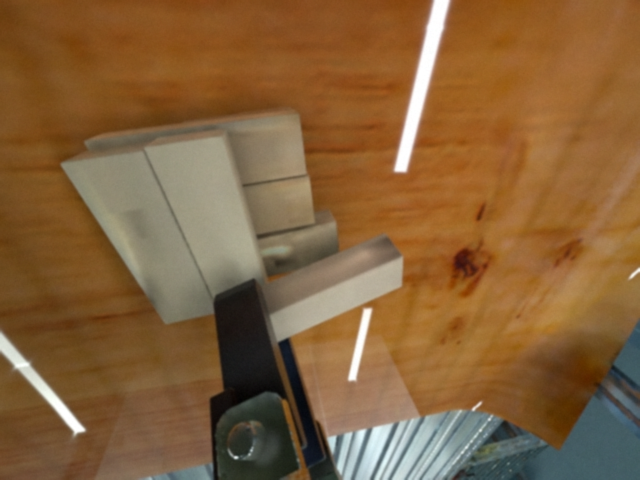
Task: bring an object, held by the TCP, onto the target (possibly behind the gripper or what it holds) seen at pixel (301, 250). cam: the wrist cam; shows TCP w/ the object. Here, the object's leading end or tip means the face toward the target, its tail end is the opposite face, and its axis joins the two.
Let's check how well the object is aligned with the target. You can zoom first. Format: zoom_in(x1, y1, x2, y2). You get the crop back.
zoom_in(130, 90, 440, 400)
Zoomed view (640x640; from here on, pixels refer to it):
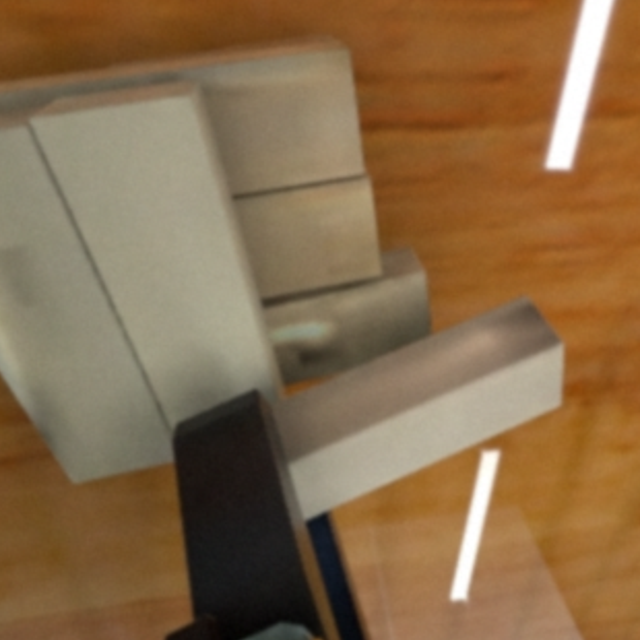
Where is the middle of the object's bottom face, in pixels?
(373, 394)
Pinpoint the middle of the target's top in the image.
(353, 331)
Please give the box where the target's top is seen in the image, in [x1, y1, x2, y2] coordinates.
[258, 270, 436, 388]
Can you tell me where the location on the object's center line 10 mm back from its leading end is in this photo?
(389, 432)
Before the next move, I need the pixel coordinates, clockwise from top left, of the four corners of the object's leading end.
(184, 439), (526, 292), (529, 358), (236, 486)
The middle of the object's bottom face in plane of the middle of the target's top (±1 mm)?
No
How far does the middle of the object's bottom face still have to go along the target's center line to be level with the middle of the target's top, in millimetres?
19.3 mm
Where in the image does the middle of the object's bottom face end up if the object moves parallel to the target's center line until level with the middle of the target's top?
(360, 343)
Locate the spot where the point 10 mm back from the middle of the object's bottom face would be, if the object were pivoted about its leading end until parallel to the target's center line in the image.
(382, 427)
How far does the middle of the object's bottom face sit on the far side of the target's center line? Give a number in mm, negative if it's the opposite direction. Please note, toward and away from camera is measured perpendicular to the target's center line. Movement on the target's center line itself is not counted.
4.1
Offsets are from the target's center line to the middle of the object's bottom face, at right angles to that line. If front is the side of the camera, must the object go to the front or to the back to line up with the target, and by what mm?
To the front, 4.1 mm.
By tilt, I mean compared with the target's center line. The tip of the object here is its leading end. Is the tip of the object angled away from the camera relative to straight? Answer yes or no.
no
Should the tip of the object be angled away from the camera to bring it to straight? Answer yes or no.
yes
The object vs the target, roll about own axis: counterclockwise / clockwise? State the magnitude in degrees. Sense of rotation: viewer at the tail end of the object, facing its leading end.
8.6 deg counterclockwise
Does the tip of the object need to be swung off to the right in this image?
Yes.
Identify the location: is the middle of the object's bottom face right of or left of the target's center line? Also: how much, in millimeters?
0.7 mm right
